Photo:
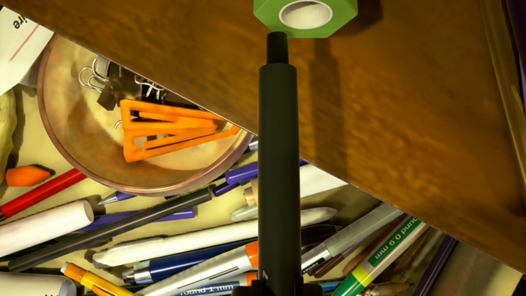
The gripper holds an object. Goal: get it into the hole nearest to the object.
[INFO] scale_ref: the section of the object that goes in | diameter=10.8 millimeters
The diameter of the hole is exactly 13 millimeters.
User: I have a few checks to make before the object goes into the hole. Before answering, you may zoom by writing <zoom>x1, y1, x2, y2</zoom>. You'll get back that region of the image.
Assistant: <zoom>170, 0, 390, 220</zoom>
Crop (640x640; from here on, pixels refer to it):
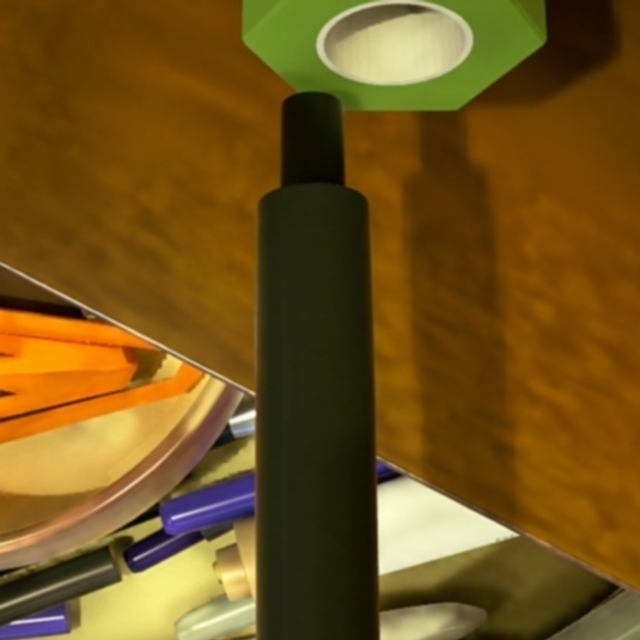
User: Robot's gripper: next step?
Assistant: Swing the object's back end 5 deg toward the camera, pivoting on its leading end. Move the object 8 mm right and 5 mm toward the camera. Then guide it straight in.
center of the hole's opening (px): [394, 44]
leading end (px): [311, 103]
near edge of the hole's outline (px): [395, 3]
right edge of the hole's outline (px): [465, 42]
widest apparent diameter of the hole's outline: 142 px
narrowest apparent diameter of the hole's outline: 77 px
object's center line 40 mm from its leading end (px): [316, 522]
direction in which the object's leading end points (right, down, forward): [0.00, -0.97, 0.25]
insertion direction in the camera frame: [0.00, -0.94, 0.33]
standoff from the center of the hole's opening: 3 mm
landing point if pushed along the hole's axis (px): [311, 73]
